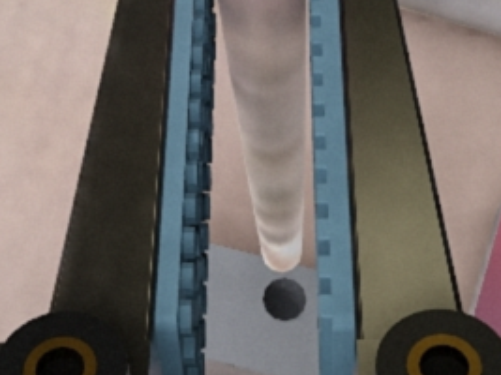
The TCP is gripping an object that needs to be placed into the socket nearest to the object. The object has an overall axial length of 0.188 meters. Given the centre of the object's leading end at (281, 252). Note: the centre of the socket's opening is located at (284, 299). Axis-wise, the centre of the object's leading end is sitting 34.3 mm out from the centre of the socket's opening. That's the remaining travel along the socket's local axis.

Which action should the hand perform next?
Swing the object's tail end 4° to the right, pivoting on its bottom. Shift the object 2.4 mm to the right and 2.1 mm toward the bottom of the picture. Then slide it straight in.
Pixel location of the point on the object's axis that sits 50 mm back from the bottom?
(276, 187)
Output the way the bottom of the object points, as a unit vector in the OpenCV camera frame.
[0.04, 0.38, 0.92]
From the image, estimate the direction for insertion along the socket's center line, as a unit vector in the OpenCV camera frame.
[-0.03, 0.41, 0.91]
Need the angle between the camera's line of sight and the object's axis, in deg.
14°
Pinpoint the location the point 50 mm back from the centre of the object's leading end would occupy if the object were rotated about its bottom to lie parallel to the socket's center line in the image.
(296, 180)
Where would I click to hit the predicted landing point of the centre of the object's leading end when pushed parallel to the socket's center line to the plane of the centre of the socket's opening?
(274, 290)
